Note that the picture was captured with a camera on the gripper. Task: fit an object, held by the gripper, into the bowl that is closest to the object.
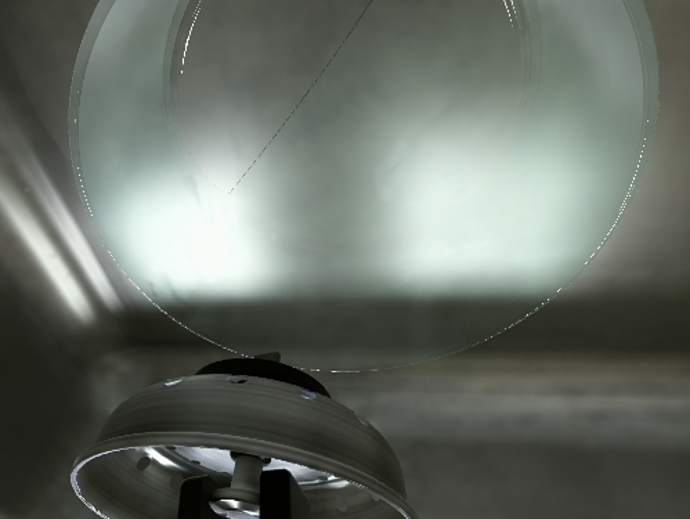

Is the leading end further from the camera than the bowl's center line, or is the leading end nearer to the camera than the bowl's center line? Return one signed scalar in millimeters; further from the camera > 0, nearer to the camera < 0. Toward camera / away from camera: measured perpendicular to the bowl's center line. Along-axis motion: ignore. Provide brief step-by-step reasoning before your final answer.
Leading end at (267, 355), bowl at (327, 218)
Gap along the axis ≈ 28.9 mm
Pushed straight in, it lands at (278, 288)
Its miss has a component of 74.0 px further from the camera
Scale that way ≈ 2.46 px/mm
Offset = 74.0 / 2.46 = 30.1 mm
Answer: 30.1

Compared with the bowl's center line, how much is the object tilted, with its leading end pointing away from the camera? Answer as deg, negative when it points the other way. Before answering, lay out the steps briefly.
Leading end at (267, 355)
30 mm back along its center line: (252, 447)
If it were straight, that would be at (252, 447)
The difference has a component of 0.6 px further from the camera
At about 1.73 px/mm, that's 0.6 / 1.73 = 0.3 mm
Its rear end leans asin(0.3 / 30) = 1° that way, so its leading end points nearer to the camera
Answer: -1

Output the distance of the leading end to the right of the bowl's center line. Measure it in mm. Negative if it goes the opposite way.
-12.1

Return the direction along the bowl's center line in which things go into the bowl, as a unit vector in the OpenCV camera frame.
[0.16, -0.76, 0.63]

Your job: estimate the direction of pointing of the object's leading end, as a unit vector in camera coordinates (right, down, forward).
[0.16, -0.77, 0.62]
